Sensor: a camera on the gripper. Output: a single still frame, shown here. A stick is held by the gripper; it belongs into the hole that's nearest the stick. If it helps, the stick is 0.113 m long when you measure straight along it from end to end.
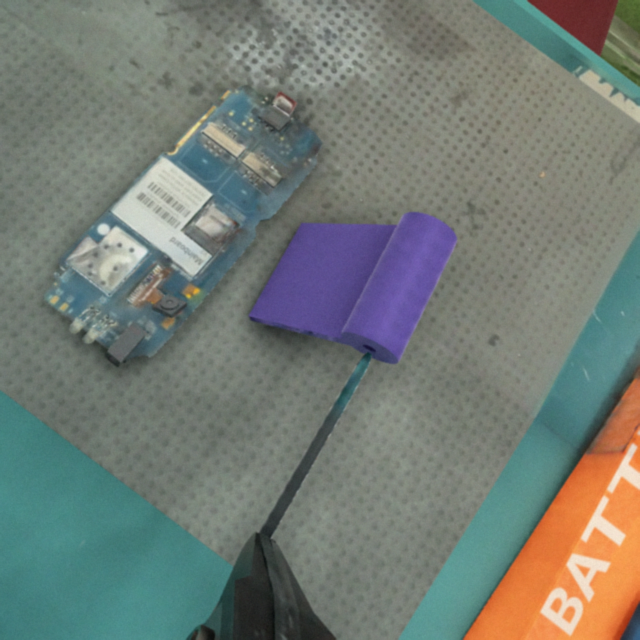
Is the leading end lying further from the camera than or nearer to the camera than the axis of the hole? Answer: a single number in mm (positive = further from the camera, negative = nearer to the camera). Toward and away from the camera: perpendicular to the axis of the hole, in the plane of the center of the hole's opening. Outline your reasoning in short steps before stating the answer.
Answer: Leading end at [369, 353], hole at [369, 348]
Gap along the axis ≈ 0.6 mm
Pushed straight in, it lands at [370, 352]
Its miss has a component of 3.1 px further from the camera
Scale that way ≈ 0.82 px/mm
Offset = 3.1 / 0.82 = 3.8 mm
=> 3.8

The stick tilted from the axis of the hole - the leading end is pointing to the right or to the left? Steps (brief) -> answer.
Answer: Leading end at [369, 353]
50 mm back along its center line: [285, 499]
If it were straight, that would be at [293, 504]
The difference has a component of 9.5 px to the left
At about 3.54 px/mm, that's 9.5 / 3.54 = 2.7 mm
Its back end leans asin(2.7 / 50) = 3° that way, so its leading end points to the right
=> right

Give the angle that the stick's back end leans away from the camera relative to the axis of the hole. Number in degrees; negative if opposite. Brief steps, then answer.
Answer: If it were straight, the stick would be seen about 76° from end-on
It's seen about 71° from end-on
Its back end leans 76 - 71 = 5° nearer to the camera, so its leading end points further from the camera
=> -5

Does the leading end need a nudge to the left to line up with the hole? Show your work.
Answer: Leading end at [369, 353], hole at [369, 348]
Gap along the axis ≈ 0.6 mm
Pushed straight in, it lands at [370, 352]
Its miss has a component of 2.4 px to the right
Scale that way ≈ 3.29 px/mm
Offset = 2.4 / 3.29 = 0.7 mm
=> yes
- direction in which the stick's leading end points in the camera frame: [0.50, -0.80, 0.33]
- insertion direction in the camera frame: [0.46, -0.85, 0.26]
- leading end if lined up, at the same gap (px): [368, 349]
